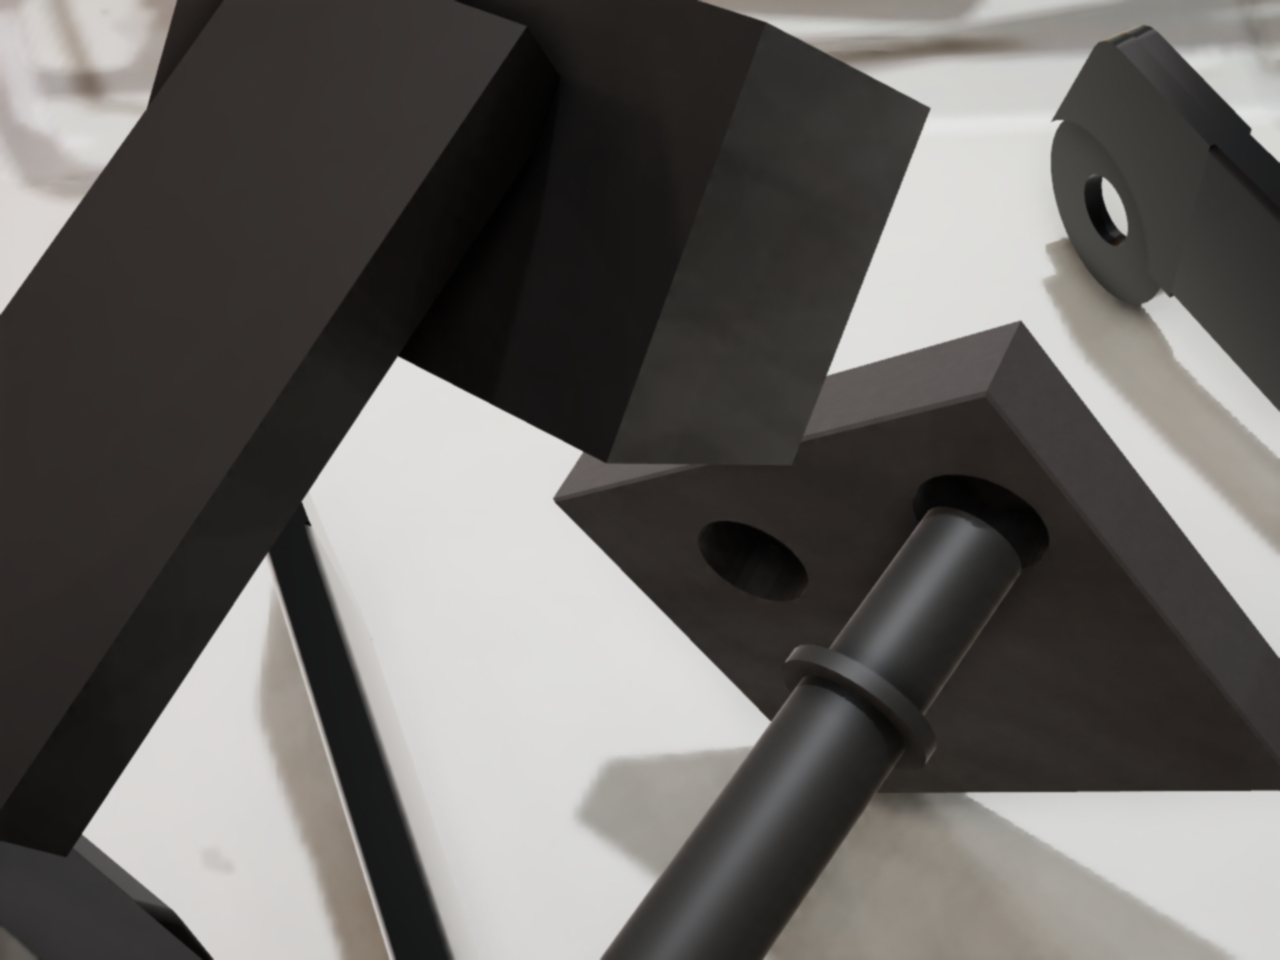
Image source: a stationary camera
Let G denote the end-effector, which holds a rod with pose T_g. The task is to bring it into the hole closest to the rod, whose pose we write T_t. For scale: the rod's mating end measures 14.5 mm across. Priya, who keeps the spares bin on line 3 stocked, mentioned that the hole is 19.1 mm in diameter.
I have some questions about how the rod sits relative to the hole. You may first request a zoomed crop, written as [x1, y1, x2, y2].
[710, 370, 1130, 790]
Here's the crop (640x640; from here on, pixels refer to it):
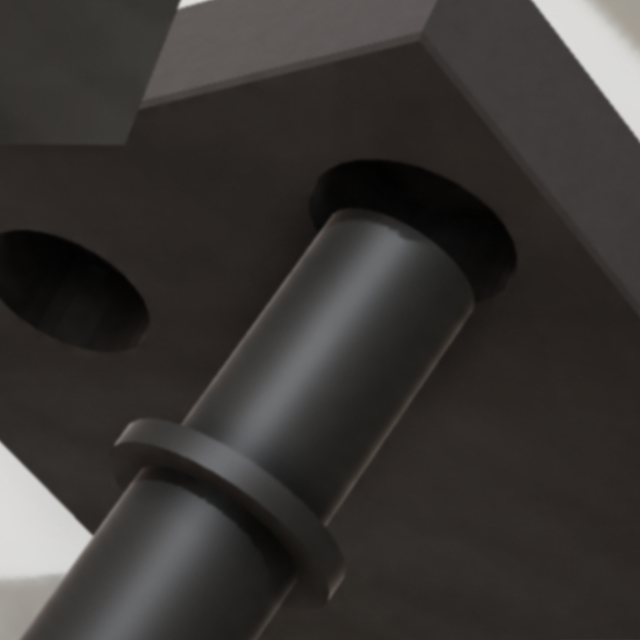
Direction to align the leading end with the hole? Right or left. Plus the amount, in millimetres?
0 mm
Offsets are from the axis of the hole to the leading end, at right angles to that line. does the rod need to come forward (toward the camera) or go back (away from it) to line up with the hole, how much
back, 1 mm
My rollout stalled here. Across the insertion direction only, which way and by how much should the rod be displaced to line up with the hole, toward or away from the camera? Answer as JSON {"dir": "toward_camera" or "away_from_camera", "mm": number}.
{"dir": "away_from_camera", "mm": 1}
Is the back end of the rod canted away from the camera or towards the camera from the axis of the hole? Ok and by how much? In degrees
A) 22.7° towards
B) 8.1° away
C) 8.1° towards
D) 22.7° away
B
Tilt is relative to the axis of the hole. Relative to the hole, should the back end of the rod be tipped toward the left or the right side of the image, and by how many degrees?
Toward the right side, 9.1 degrees
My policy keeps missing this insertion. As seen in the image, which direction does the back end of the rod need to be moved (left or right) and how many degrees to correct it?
Right, 9.1 degrees
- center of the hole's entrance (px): (411, 233)
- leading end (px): (399, 265)
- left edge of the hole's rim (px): (311, 189)
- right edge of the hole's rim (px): (513, 278)
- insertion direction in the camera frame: [0.45, -0.73, 0.52]
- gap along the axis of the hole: 4 mm
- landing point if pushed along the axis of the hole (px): (416, 229)
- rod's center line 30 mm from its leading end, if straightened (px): (272, 541)
